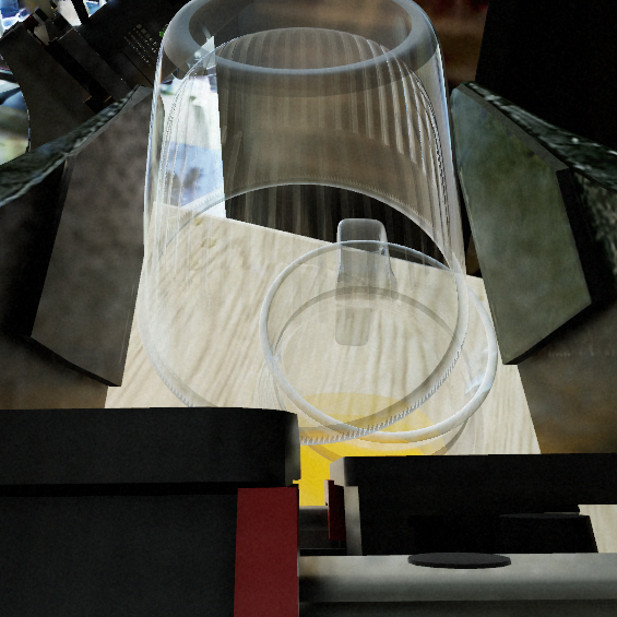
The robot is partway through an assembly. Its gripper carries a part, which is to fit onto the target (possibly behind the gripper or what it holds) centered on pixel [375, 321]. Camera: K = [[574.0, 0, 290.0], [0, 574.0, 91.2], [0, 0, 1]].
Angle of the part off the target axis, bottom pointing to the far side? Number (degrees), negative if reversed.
+1
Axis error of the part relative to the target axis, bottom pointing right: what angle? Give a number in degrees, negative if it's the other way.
+1
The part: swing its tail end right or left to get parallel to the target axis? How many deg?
right, 1°
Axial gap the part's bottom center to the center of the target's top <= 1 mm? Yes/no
no
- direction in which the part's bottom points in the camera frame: [0.02, 0.87, 0.50]
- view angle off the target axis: 40°
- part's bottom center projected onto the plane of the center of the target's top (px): (300, 358)
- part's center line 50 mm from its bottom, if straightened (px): (304, 129)
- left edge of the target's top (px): (259, 308)
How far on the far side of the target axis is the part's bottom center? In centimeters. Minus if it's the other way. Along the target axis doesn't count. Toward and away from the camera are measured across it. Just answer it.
-1.65
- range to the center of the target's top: 20.2 cm
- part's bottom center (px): (301, 281)
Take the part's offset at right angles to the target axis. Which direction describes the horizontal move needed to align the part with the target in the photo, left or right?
Right
